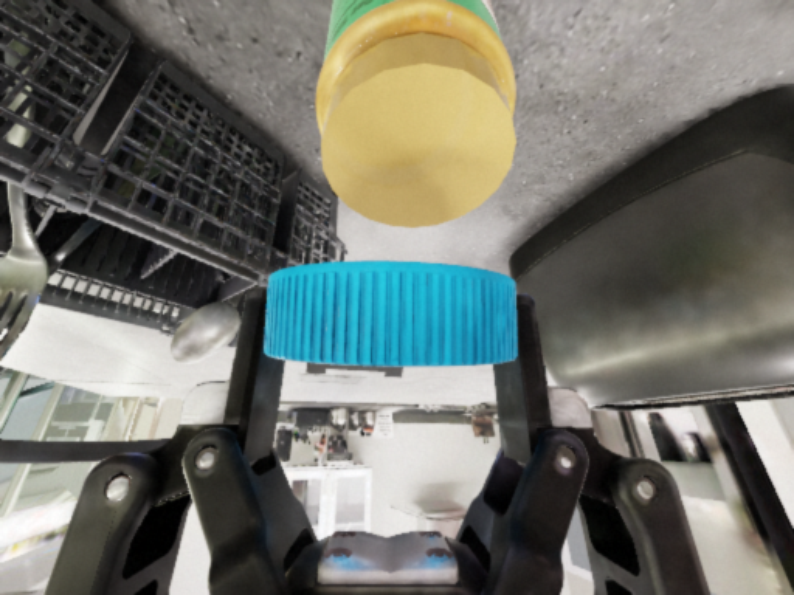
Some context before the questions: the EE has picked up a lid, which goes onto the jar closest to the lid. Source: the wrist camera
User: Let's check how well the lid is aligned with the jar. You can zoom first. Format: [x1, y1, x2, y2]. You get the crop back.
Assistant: [120, 0, 580, 460]
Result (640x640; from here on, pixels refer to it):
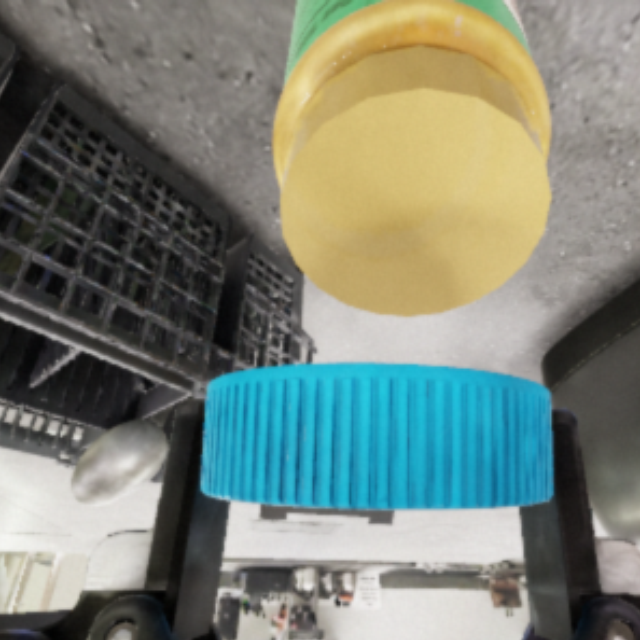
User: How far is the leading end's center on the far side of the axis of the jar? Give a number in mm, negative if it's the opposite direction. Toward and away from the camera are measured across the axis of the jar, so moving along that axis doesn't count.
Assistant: 6.2
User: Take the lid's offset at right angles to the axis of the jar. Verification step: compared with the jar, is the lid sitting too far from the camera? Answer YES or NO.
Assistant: YES
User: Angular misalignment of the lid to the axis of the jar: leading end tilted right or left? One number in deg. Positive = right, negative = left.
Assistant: 3
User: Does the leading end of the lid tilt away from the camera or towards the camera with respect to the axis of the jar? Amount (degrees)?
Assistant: towards, 19 deg
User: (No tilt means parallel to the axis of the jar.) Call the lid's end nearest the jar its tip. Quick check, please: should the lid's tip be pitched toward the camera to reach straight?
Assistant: No
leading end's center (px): (379, 398)
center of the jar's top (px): (413, 233)
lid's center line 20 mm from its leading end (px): (377, 488)
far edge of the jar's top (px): (411, 317)
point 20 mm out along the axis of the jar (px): (416, 295)
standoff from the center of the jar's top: 43.6 mm
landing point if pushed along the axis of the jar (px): (378, 253)
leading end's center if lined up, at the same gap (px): (421, 383)
